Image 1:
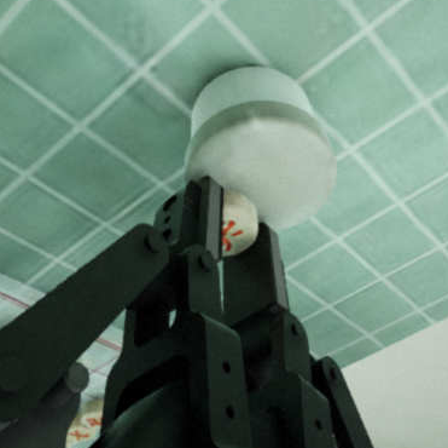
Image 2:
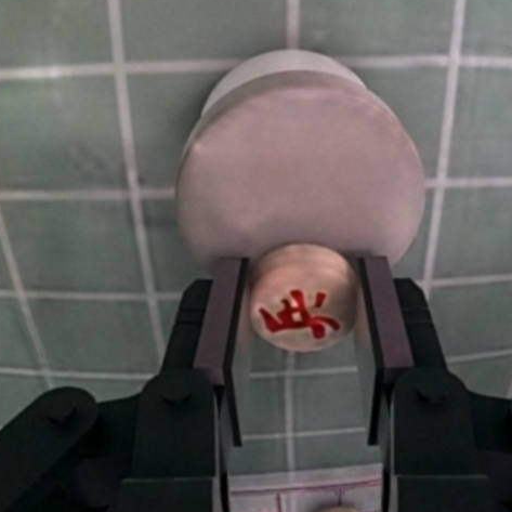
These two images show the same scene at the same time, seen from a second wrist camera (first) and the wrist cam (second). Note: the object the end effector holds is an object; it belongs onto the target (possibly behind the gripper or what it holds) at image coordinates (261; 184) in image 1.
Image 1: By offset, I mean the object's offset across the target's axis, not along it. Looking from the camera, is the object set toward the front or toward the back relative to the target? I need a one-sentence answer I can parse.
It is set toward the back.
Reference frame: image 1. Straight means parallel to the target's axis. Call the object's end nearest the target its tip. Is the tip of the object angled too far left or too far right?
Too far right
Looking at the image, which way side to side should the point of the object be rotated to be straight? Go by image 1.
Left
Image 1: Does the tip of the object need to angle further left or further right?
Further left
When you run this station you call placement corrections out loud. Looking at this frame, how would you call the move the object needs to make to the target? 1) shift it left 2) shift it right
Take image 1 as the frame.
2
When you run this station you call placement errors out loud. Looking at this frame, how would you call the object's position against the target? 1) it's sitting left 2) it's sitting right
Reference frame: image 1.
1
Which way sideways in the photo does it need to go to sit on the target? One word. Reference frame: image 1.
right
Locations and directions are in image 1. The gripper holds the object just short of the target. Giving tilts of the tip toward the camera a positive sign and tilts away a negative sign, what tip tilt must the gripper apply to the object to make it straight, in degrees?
+4°
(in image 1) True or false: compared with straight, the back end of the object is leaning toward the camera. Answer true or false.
true
